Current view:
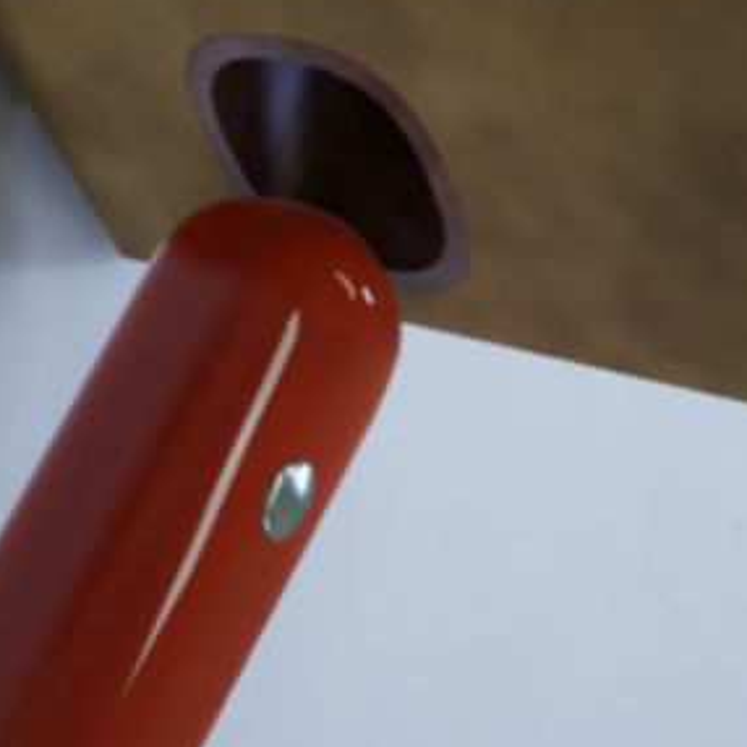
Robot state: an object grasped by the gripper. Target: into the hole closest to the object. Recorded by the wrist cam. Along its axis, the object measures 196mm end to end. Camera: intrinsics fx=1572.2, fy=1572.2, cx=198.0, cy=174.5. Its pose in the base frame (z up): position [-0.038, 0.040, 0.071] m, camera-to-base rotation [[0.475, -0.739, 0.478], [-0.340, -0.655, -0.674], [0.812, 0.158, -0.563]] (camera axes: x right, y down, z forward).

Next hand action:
Swing the object's tail end 10° towards the camera, pivoting on its leading end. Move the object 1.6 mm left and 2.7 mm towards the camera. Then slide it straight in.
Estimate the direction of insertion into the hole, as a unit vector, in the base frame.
[1.00, 0.00, 0.00]
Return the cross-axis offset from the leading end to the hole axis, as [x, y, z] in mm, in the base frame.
[0.0, 3.2, 0.2]
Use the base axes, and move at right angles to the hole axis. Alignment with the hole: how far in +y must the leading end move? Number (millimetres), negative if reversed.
3.2
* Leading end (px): (327,223)
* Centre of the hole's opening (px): (327,170)
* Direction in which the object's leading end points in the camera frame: [0.48, -0.82, 0.32]
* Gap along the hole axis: 1.7 mm
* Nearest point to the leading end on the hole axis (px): (315,190)
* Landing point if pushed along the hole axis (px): (339,203)
